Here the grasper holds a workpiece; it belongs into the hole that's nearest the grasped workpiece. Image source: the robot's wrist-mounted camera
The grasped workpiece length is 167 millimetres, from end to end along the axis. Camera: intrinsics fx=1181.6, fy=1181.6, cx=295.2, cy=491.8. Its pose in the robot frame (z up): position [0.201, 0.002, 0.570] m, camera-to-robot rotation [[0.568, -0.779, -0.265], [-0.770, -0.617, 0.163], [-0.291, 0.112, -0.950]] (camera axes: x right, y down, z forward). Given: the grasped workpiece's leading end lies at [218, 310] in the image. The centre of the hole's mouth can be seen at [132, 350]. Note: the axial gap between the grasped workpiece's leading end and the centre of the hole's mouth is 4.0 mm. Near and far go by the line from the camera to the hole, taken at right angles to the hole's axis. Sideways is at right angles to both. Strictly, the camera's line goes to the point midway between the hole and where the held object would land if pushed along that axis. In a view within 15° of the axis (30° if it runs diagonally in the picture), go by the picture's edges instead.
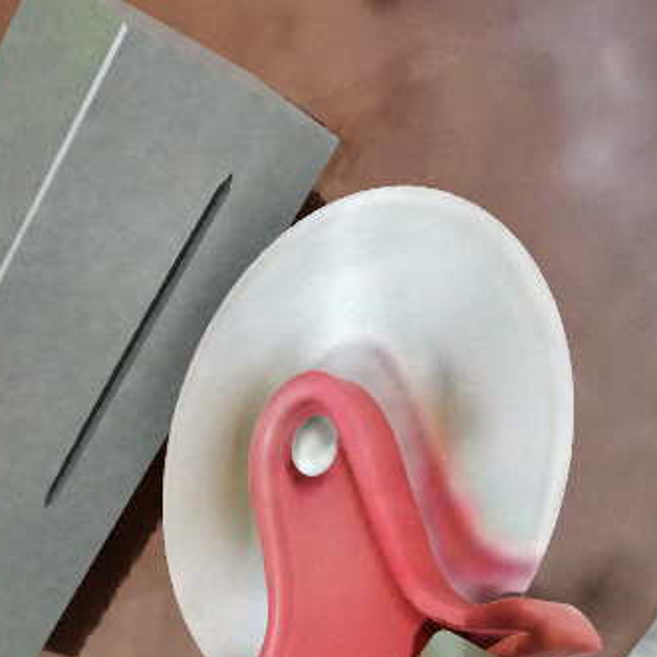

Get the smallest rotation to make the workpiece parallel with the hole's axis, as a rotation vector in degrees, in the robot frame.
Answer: [2, 1, 2]

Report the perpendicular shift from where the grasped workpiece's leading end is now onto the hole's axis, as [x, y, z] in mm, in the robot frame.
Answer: [-12.2, 3.1, 5.3]

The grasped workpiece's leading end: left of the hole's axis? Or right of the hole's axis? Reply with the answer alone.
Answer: Right

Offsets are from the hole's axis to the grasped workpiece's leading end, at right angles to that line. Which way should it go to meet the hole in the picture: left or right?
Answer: Left

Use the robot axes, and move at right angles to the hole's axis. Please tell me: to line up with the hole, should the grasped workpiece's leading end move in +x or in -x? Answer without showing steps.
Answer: -x

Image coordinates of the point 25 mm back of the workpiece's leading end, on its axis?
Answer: [296, 405]

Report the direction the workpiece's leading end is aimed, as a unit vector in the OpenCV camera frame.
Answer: [-0.47, -0.61, 0.64]

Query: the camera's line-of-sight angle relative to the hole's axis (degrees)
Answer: 41

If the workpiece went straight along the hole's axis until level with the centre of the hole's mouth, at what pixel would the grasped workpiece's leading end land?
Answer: [205, 297]
